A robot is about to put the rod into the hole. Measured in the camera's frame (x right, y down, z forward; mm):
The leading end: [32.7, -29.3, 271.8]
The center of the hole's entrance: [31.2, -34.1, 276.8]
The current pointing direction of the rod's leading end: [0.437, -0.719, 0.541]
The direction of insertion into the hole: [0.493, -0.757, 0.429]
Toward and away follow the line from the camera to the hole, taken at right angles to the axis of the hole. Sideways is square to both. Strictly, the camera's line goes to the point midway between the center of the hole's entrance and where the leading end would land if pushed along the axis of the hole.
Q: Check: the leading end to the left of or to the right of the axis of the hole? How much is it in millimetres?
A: Right, 4.0 mm
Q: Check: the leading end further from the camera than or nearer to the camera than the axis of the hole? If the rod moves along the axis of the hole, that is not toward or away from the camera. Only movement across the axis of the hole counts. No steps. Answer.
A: Nearer
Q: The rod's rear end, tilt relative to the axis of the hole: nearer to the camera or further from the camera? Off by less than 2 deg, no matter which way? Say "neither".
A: Nearer
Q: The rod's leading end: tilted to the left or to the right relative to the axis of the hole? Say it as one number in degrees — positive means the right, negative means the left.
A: -2
